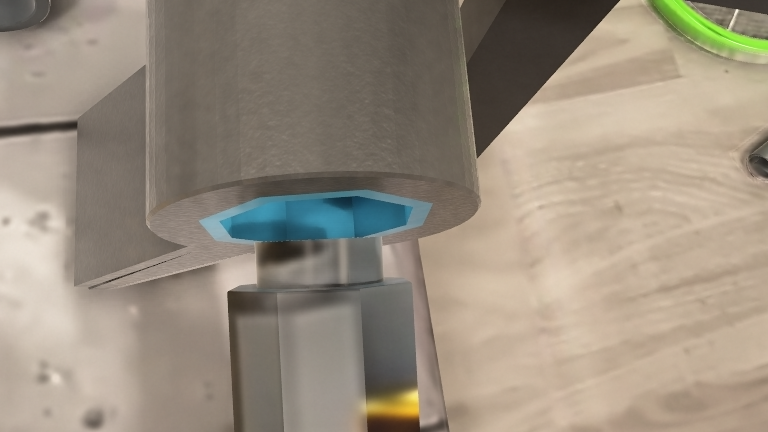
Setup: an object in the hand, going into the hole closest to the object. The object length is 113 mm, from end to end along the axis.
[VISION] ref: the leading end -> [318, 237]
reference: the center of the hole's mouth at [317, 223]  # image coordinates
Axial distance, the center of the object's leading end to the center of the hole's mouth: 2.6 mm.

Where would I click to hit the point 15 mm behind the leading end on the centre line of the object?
[322, 326]
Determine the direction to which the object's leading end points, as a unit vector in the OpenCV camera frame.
[-0.05, -1.00, 0.01]
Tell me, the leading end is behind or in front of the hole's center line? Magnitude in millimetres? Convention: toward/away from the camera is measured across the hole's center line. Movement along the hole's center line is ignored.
0 mm
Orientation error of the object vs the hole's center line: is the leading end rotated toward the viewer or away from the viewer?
Toward
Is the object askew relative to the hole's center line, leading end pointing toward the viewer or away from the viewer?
Toward
